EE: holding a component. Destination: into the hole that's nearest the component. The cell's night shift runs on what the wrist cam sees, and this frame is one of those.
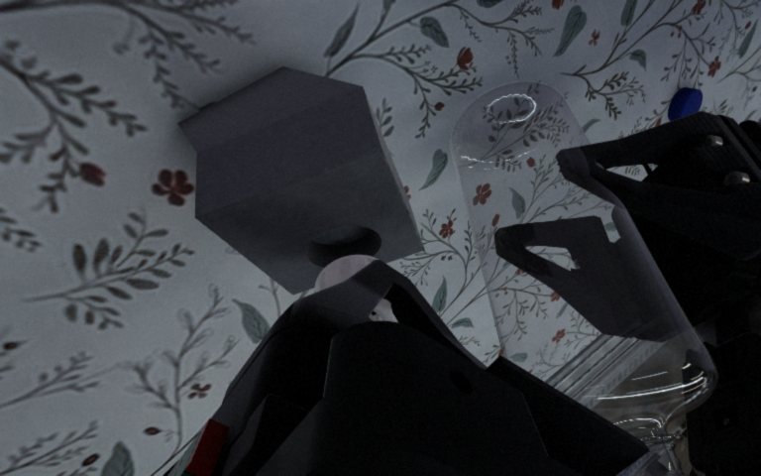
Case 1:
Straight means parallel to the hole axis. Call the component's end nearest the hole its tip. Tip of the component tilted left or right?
Right
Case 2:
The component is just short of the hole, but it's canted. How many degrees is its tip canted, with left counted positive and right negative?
-2°
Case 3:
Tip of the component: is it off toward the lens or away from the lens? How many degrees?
Away from the lens, 25°
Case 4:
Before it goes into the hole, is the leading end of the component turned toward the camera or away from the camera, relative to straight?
away
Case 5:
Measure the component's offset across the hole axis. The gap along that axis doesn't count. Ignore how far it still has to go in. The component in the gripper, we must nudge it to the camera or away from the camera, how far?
Away from the camera, 4 mm.
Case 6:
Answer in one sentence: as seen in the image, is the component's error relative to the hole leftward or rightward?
Its error is rightward.
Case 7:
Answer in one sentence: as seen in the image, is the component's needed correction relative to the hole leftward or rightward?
Its needed correction is leftward.
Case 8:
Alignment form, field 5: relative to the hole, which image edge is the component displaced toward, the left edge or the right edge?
Right edge
